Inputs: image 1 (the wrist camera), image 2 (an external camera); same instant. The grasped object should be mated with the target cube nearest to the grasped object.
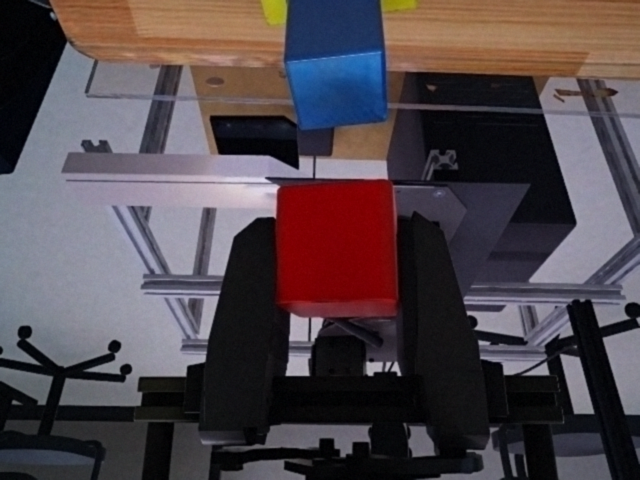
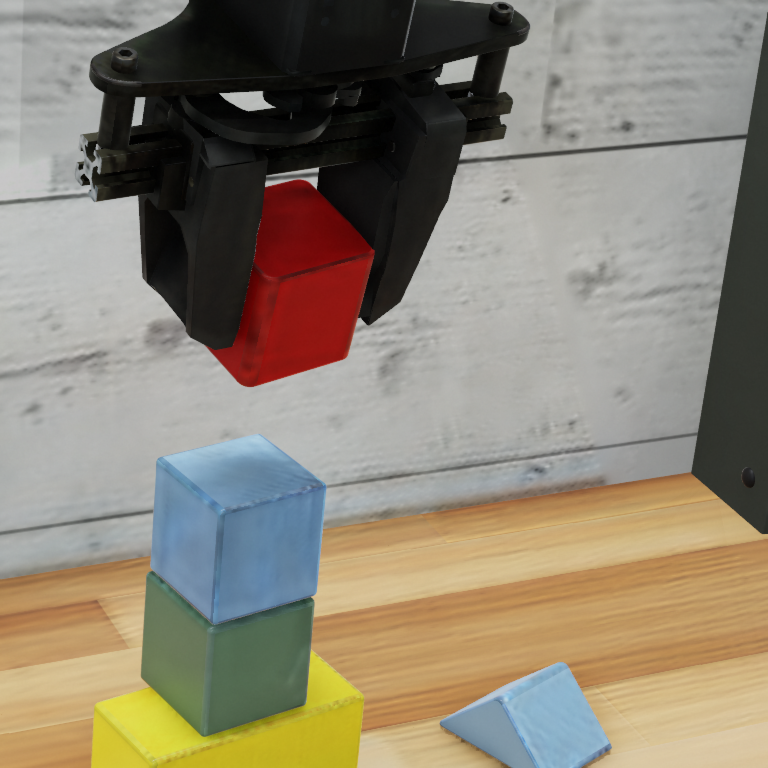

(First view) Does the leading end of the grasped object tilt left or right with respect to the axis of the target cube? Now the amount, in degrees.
0 degrees

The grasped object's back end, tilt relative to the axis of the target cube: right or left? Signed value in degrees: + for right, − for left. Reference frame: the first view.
0
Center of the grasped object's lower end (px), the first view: (340, 201)
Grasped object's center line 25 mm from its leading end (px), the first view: (341, 291)
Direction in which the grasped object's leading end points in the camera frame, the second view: [-0.21, 0.75, 0.62]
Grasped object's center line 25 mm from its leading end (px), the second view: (283, 245)

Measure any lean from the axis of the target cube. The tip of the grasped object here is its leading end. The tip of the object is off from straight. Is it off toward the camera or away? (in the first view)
toward

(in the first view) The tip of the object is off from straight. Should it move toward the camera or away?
away
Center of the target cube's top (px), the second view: (241, 469)
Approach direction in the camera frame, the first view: [0.01, -0.86, 0.51]

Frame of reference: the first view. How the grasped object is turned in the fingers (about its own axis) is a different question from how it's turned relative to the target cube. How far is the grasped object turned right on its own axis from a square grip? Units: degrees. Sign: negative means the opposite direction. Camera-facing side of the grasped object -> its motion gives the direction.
-6

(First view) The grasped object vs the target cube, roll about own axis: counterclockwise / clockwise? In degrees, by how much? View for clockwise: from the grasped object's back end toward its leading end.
Counterclockwise, 3 degrees

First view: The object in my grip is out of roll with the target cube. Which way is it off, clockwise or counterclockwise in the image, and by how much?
Counterclockwise, by 3°.
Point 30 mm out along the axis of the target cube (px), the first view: (339, 172)

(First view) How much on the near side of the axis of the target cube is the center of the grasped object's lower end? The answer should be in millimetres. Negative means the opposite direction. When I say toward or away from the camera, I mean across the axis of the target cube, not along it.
-4.8
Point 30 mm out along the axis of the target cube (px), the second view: (250, 351)
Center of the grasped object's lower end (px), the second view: (262, 335)
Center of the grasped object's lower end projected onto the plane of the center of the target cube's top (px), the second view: (251, 479)
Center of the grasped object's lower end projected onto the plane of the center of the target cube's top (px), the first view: (339, 106)
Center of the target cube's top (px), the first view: (338, 94)

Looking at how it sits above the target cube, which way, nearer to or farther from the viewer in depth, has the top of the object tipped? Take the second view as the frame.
Toward the viewer

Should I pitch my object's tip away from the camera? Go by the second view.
No.
